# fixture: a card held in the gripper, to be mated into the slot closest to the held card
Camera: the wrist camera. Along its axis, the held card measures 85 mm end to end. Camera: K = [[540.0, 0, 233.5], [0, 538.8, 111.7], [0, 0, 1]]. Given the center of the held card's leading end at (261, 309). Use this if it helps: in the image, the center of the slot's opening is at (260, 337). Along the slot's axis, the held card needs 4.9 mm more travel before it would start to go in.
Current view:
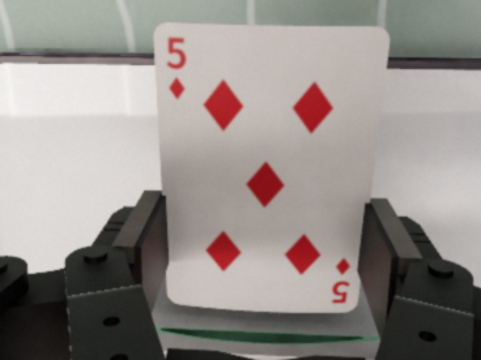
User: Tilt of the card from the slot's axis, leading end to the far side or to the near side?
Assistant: far side

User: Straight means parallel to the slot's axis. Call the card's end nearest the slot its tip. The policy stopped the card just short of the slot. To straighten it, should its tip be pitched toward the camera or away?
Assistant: Its tip should be pitched toward the camera.

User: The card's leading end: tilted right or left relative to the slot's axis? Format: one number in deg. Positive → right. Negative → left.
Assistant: 0

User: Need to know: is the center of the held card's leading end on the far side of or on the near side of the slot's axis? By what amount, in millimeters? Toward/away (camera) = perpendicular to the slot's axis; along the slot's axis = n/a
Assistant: far side, 6.4 mm

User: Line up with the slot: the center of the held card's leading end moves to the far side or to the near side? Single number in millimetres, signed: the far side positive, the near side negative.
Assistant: -6.4
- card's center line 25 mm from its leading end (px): (263, 238)
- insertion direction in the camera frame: [-0.01, 0.97, 0.24]
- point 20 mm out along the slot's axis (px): (262, 274)
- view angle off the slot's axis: 53°
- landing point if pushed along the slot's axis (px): (260, 323)
